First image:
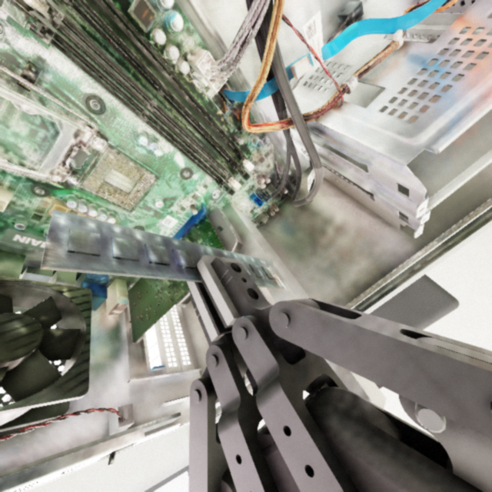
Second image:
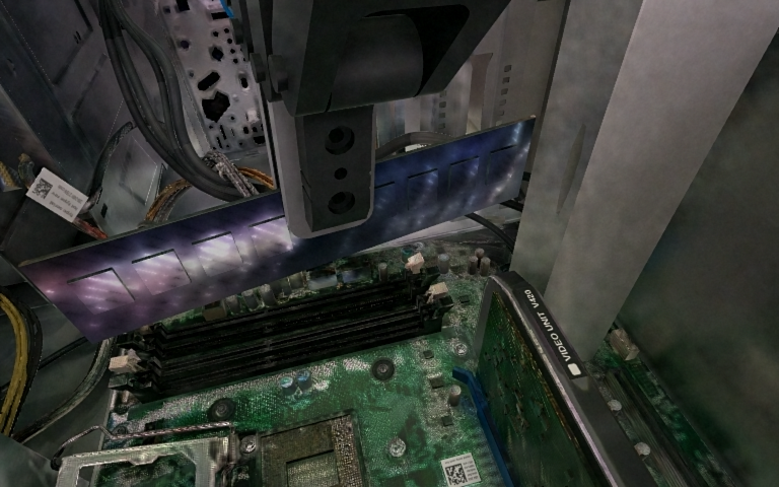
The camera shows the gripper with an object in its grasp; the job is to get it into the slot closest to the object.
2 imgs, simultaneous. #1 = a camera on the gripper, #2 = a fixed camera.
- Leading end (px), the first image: (275, 273)
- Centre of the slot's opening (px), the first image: (266, 292)
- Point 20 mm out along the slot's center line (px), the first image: (253, 287)
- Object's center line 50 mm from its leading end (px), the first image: (228, 266)
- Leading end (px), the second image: (525, 158)
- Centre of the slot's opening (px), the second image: (569, 173)
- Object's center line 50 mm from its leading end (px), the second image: (382, 204)
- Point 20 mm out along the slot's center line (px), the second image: (504, 185)
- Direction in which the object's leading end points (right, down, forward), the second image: [0.91, -0.32, 0.27]
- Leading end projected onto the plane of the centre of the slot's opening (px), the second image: (539, 156)
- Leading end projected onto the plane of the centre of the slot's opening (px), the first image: (277, 275)
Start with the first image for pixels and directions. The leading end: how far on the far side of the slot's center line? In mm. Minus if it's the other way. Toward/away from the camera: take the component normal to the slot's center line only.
-4.3
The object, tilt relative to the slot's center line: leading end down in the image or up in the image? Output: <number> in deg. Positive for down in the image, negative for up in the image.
-10
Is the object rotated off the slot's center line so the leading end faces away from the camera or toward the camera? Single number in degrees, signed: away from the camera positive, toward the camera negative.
-5
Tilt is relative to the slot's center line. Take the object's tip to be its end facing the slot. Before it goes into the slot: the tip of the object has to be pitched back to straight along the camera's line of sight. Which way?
Away from the lens
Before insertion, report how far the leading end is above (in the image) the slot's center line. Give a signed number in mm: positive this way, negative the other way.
16.2
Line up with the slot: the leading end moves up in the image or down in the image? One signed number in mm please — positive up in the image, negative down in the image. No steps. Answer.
-16.2
